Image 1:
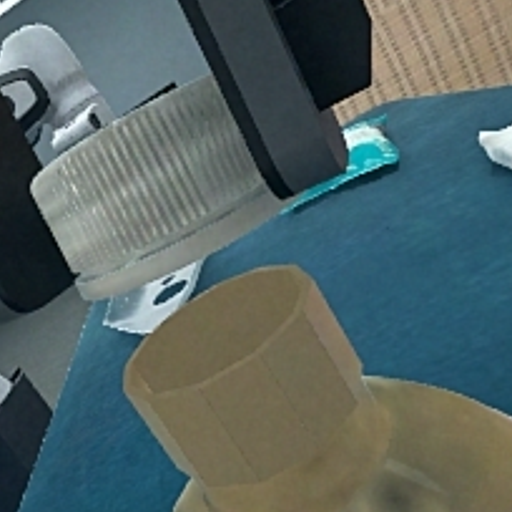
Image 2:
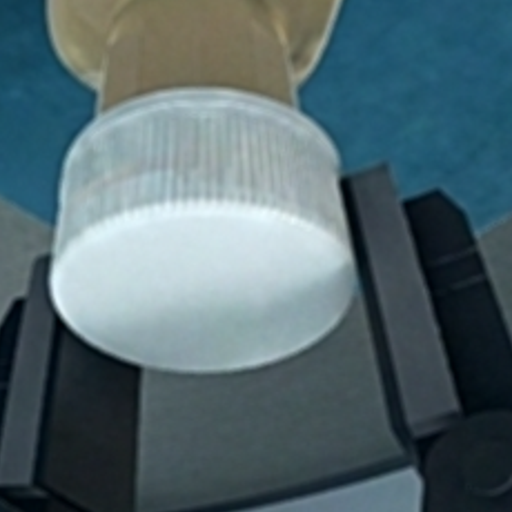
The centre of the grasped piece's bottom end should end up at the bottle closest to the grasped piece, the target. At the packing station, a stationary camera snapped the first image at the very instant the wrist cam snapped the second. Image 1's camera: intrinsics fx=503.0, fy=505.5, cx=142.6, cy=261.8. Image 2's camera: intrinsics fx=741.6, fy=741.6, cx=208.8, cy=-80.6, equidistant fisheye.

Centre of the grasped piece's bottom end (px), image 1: (193, 239)
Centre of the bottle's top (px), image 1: (211, 325)
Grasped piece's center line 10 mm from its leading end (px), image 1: (163, 180)
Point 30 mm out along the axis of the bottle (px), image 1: (100, 153)
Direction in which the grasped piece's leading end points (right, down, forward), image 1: [0.47, 0.87, 0.13]
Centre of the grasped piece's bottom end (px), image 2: (202, 193)
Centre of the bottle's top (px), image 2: (198, 153)
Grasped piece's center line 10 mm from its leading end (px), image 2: (203, 250)
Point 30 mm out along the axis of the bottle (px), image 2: (201, 332)
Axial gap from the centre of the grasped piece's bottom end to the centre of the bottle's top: 11.9 mm
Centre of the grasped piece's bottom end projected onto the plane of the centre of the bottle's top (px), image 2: (200, 127)
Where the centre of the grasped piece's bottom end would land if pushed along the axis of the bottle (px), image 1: (232, 302)
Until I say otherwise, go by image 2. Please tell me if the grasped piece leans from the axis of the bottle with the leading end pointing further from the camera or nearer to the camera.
Further
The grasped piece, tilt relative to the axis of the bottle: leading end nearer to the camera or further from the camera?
Further
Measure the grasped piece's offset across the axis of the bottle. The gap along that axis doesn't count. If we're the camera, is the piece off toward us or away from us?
toward us
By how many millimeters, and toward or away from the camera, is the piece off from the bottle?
6.0 mm toward the camera.
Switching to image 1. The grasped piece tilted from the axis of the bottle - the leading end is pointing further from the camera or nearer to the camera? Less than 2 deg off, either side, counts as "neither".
Nearer
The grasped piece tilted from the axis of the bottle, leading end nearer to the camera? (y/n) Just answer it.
Yes
